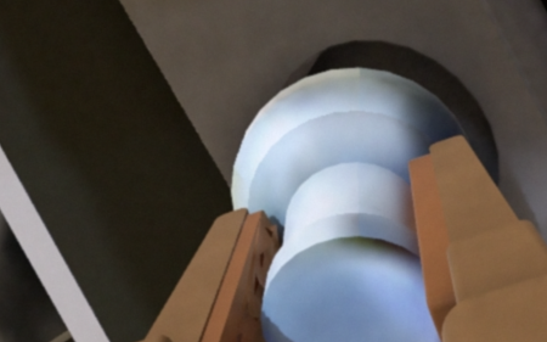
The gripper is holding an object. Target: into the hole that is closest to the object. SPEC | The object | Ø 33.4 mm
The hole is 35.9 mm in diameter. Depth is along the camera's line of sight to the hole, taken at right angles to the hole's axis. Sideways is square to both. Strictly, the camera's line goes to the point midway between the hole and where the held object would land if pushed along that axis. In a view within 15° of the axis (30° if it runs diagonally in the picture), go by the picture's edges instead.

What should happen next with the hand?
Swing the object's tail end 17 deg left and 15 deg away from the camera, pivoting on its leading end. Then push it straight in.

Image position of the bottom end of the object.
(355, 182)

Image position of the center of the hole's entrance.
(378, 157)

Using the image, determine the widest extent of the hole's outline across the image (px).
243

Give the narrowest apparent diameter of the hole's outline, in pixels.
207

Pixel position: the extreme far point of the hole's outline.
(313, 229)

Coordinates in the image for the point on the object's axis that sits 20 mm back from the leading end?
(355, 255)

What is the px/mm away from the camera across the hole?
5.8

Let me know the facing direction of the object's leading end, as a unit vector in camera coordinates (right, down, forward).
[0.02, -0.34, 0.94]

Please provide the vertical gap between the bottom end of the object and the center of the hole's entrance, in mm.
8

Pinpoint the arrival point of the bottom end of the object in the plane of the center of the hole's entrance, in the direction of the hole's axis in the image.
(375, 159)
